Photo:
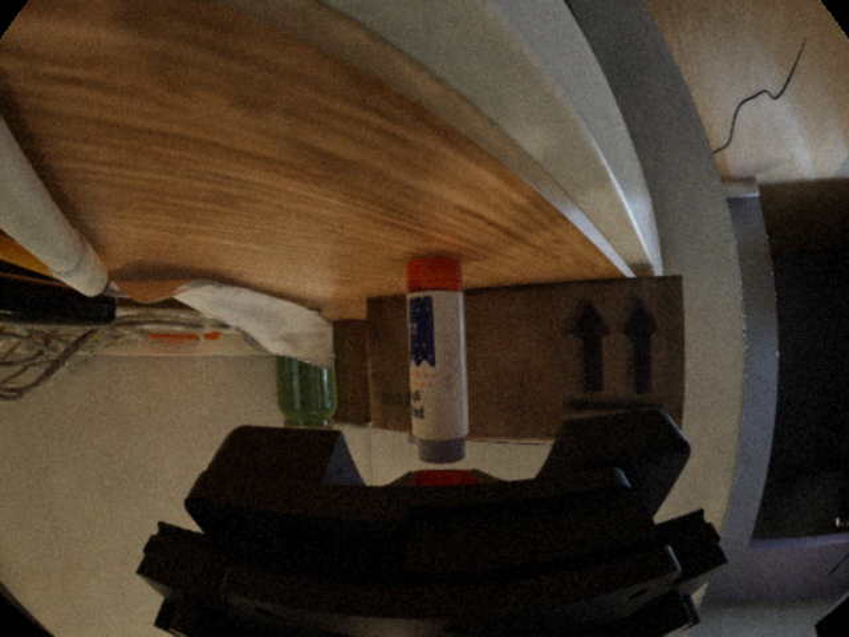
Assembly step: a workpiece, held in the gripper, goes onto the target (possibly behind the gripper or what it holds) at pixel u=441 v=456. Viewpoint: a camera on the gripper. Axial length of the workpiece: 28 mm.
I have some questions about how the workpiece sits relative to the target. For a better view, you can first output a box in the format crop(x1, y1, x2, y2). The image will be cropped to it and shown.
crop(370, 410, 510, 550)
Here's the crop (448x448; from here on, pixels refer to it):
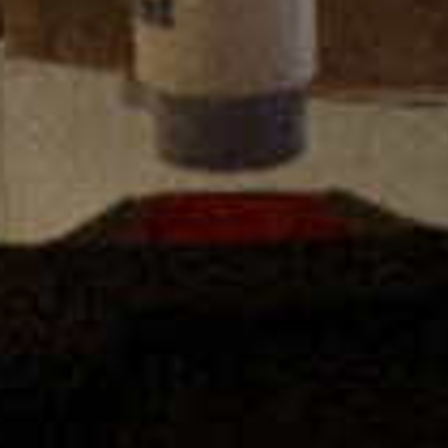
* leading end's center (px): (233, 194)
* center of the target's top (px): (229, 147)
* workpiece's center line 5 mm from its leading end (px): (233, 227)
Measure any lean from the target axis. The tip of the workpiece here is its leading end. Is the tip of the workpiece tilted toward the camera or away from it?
away
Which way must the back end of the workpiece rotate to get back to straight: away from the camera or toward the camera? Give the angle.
Away from the camera, 19°
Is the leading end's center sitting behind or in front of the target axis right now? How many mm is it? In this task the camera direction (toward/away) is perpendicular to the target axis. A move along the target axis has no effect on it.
behind, 0.1 mm
